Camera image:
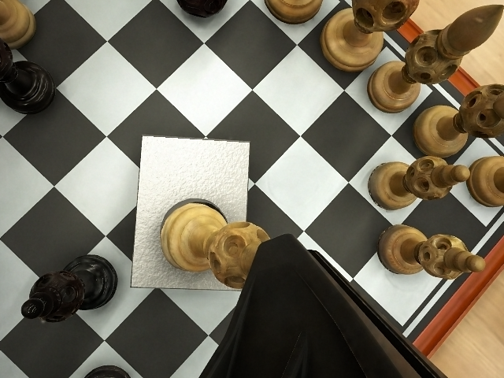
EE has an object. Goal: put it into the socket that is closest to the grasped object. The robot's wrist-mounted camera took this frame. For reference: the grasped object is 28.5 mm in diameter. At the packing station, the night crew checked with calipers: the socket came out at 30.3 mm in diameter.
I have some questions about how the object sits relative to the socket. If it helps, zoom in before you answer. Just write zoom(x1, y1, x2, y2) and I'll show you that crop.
zoom(40, 120, 280, 360)
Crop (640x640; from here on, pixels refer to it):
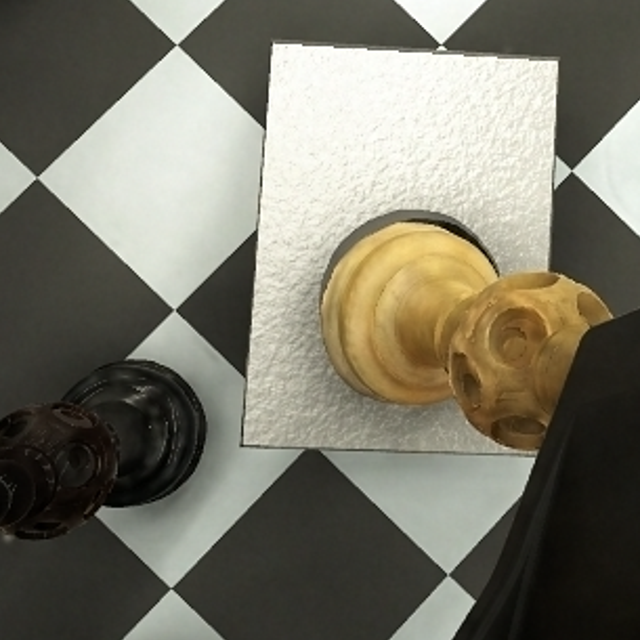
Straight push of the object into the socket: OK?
No. Tilt the object's tail end 26° to the left and 5° toward the top of the picture, pivoting on its leading end. Shift the object 1.7 mm toward the top of the picture. Then guide it straight in.
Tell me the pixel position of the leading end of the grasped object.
(406, 311)
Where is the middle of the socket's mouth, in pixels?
(411, 300)
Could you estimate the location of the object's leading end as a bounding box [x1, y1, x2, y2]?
[319, 222, 486, 401]
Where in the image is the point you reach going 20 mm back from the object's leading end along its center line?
(460, 329)
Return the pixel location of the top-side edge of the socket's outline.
(412, 207)
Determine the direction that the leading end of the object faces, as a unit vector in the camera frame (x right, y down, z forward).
[-0.52, -0.01, 0.85]
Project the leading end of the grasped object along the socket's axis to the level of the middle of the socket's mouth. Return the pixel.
(409, 310)
